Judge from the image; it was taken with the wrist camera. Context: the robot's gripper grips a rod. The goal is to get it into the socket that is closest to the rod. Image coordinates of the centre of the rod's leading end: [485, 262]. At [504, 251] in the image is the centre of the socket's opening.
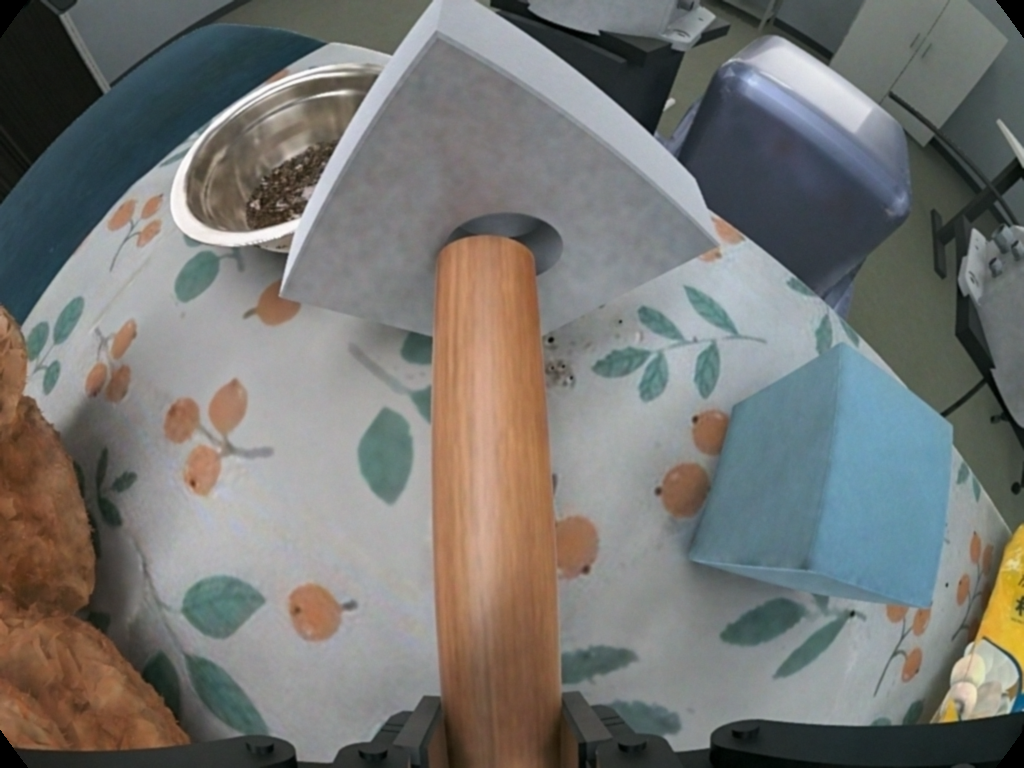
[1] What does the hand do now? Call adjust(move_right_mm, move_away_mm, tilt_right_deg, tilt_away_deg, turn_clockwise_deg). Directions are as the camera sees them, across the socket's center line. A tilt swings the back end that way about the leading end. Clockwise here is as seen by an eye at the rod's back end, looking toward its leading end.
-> adjust(4.9, -3.0, 1, -4, 0)
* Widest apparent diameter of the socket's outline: 119 px
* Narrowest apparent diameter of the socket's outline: 70 px
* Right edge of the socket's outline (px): [563, 249]
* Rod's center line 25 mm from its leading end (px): [487, 352]
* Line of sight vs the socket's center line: 53 degrees
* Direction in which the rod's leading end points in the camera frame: [-0.04, -0.97, 0.26]
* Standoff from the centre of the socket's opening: 0.11 cm
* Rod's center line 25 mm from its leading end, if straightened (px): [488, 349]
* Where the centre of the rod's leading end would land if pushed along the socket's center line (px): [485, 258]
